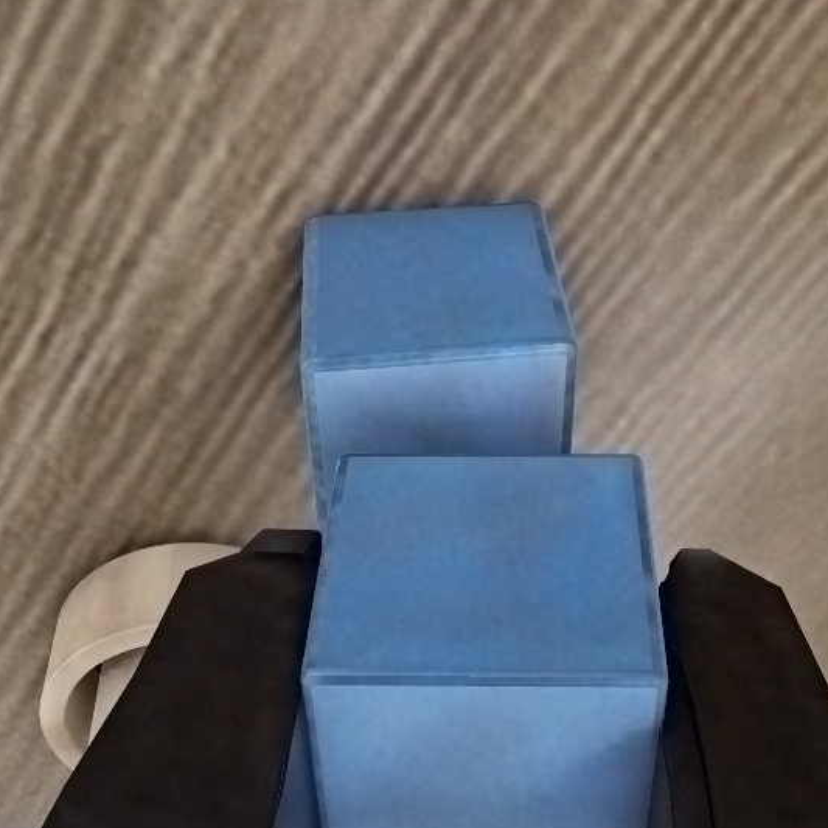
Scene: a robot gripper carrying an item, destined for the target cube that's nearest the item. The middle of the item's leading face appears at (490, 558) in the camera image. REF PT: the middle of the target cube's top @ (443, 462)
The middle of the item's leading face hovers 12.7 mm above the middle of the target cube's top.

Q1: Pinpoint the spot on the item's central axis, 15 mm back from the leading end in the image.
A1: (487, 678)
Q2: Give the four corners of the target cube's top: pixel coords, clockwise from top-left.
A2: (297, 361), (580, 343), (570, 550), (320, 569)
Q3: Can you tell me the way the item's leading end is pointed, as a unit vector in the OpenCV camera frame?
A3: [0.02, -0.57, 0.82]
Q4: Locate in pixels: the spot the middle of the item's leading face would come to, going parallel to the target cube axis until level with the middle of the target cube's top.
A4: (479, 472)
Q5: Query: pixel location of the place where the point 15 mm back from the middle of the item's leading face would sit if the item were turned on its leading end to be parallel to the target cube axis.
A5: (506, 678)
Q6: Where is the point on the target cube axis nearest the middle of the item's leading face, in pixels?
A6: (452, 548)
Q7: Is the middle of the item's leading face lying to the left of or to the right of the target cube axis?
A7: Right
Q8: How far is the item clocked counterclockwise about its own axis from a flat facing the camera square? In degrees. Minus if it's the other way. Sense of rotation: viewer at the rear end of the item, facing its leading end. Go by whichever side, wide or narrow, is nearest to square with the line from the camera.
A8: +1
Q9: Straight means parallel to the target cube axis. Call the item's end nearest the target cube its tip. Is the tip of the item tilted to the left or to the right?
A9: The tip is tilted to the right.
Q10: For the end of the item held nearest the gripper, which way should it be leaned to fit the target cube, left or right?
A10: right
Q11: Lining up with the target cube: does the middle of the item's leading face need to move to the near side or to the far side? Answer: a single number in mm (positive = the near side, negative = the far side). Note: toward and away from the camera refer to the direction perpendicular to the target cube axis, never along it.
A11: +2.1
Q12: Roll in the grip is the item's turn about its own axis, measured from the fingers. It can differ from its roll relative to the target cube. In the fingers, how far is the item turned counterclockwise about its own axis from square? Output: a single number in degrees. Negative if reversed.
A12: +1
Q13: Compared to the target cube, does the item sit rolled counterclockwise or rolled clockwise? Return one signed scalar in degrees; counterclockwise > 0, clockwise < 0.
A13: 0
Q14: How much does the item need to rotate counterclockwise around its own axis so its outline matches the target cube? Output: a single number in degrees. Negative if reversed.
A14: 0
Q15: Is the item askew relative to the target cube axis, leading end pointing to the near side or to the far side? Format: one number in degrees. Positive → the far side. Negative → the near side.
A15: +1
